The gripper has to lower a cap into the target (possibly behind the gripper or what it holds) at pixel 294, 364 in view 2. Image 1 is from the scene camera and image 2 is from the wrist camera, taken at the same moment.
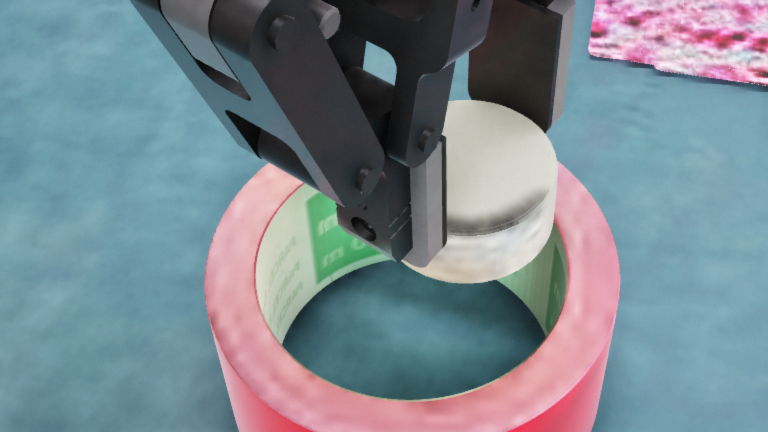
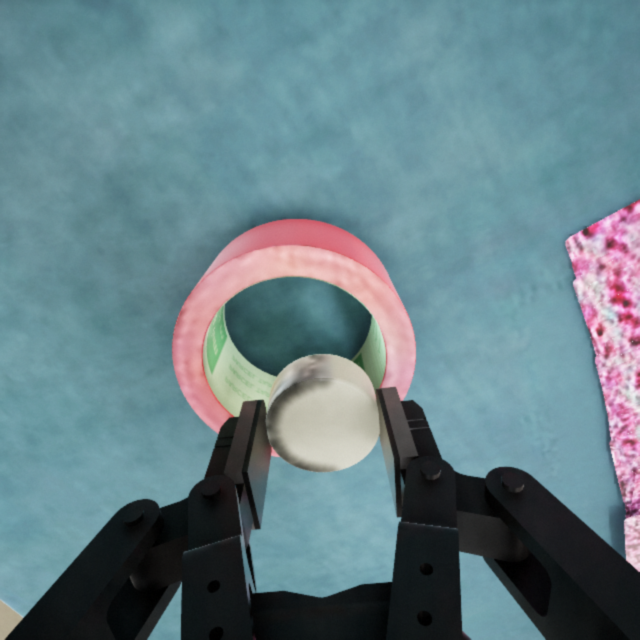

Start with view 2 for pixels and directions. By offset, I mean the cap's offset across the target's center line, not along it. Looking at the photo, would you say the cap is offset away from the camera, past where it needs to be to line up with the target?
Yes
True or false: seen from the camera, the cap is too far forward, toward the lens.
False
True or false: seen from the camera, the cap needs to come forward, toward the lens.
True
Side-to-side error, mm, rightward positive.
11.2 mm
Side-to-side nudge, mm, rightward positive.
-11.2 mm
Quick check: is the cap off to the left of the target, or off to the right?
It's off to the right.
